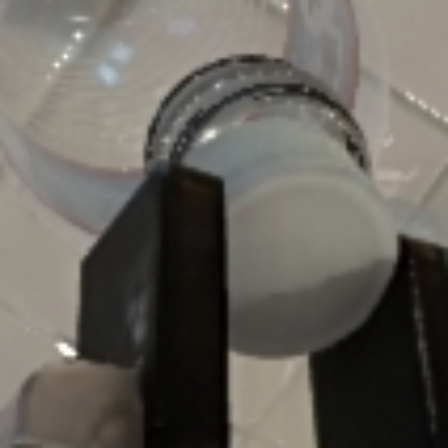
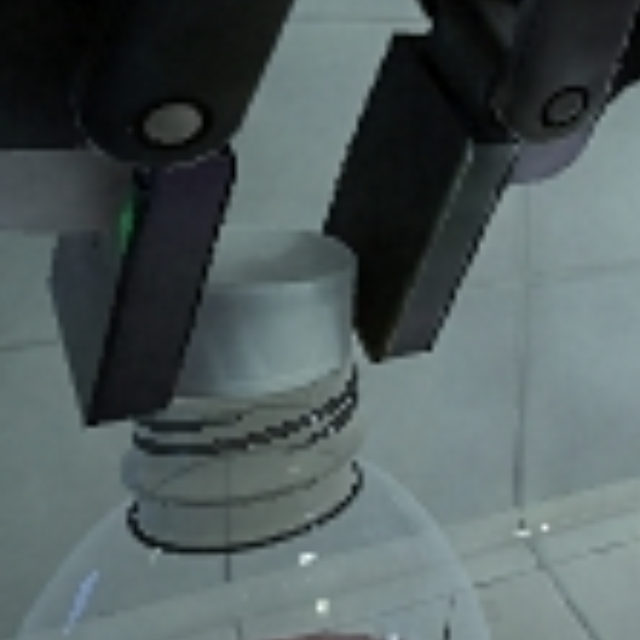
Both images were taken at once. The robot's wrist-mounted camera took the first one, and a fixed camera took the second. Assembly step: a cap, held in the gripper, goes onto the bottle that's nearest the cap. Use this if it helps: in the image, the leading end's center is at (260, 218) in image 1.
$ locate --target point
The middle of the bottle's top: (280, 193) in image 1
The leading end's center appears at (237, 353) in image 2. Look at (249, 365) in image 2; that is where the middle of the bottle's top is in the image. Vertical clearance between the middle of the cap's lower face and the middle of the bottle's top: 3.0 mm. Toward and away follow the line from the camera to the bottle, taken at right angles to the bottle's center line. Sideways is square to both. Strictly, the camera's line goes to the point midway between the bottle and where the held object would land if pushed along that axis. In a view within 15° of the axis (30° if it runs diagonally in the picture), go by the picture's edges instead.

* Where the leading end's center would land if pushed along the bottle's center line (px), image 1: (253, 209)
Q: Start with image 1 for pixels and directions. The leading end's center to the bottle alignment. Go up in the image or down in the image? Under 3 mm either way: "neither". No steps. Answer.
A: neither
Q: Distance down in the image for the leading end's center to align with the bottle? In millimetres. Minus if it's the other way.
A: -2
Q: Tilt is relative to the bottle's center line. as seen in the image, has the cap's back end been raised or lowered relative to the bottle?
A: it's been lowered.
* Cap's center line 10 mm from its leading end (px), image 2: (242, 274)
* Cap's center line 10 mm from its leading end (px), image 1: (286, 255)
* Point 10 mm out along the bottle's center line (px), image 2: (248, 288)
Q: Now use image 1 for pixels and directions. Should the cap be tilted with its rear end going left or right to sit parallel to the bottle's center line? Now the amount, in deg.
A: 1° left
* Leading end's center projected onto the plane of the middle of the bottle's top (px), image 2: (237, 377)
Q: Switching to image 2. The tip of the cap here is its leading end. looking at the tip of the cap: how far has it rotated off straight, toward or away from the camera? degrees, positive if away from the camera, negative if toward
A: +3°
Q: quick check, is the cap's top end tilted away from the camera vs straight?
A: no
